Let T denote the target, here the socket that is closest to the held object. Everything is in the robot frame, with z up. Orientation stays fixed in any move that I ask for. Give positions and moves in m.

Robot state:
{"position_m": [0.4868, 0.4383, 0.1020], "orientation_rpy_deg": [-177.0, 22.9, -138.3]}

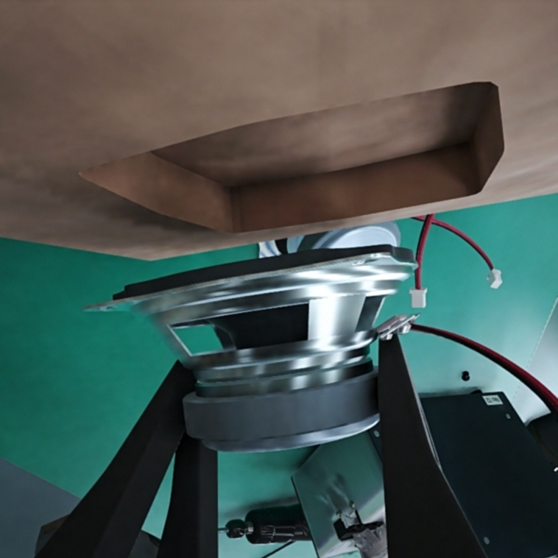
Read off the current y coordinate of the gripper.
0.4383
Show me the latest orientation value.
[-177.0, 22.9, -138.3]
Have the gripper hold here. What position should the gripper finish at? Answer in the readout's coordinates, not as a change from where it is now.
[0.4868, 0.4383, 0.1020]
